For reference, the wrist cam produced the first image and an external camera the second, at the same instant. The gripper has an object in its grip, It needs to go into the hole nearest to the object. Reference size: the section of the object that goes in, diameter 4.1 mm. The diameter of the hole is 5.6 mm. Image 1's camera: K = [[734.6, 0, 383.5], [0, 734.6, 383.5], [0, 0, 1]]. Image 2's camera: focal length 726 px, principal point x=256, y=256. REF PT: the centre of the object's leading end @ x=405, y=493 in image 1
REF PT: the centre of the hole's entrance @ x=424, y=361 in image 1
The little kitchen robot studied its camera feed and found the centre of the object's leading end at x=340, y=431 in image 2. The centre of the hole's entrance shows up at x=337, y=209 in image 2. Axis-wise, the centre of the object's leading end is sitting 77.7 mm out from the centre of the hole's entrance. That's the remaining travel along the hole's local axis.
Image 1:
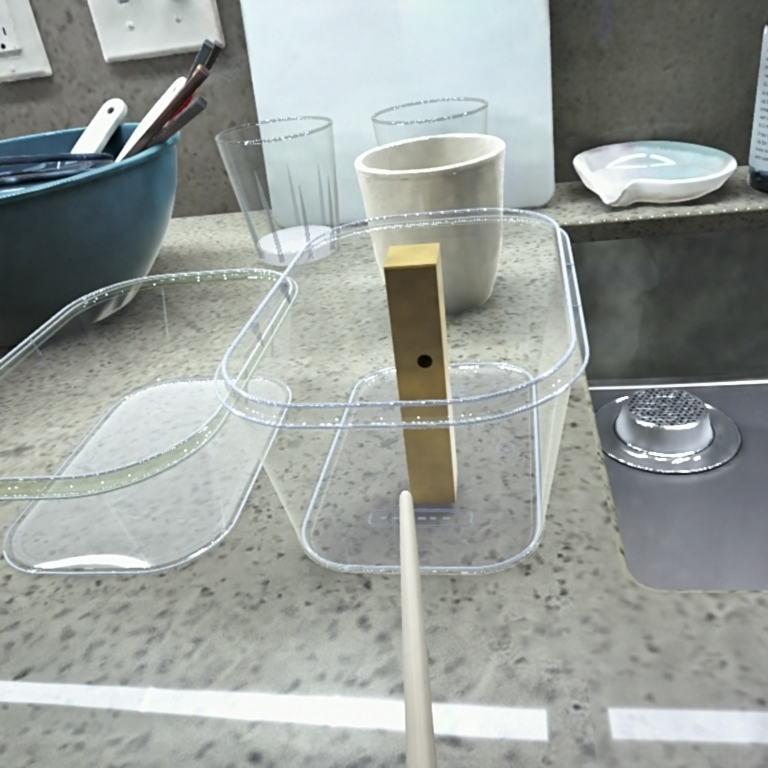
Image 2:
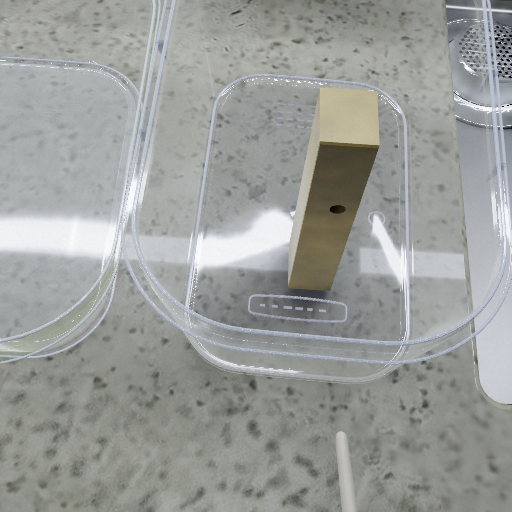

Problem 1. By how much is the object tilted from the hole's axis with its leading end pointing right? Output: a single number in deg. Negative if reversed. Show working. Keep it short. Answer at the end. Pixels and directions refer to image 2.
Leading end at x=340, y=431
20 mm back along its center line: x=348, y=502
If it were straight, that would be at x=341, y=502
The difference has a component of 7.4 px right
At about 3.55 px/mm, that's 7.4 / 3.55 = 2.1 mm
Its back end leans asin(2.1 / 20) = 6° that way, so its leading end points left
So: -6
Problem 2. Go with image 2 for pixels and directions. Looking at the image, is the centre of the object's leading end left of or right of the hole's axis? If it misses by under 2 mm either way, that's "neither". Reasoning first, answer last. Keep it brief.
Leading end at x=340, y=431, hole at x=337, y=209
Gap along the axis ≈ 77.7 mm
Pushed straight in, it lands at x=338, y=208
Its miss has a component of 0.4 px right
Scale that way ≈ 2.9 px/mm
Offset = 0.4 / 2.9 = 0.1 mm
So: neither
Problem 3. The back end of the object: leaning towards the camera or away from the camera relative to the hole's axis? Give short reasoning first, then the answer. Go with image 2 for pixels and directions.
If it were straight, the object would be seen about 75° from end-on
It's seen about 82° from end-on
Its back end leans 82 - 75 = 7° away from the camera, so its leading end points towards the camera
So: Away
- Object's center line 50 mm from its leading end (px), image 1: x=415, y=652
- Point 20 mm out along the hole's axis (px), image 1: x=420, y=389
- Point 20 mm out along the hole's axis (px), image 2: x=338, y=260
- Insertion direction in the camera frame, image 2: [0.04, -0.88, 0.47]
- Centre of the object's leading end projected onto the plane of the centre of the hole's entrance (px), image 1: x=424, y=359
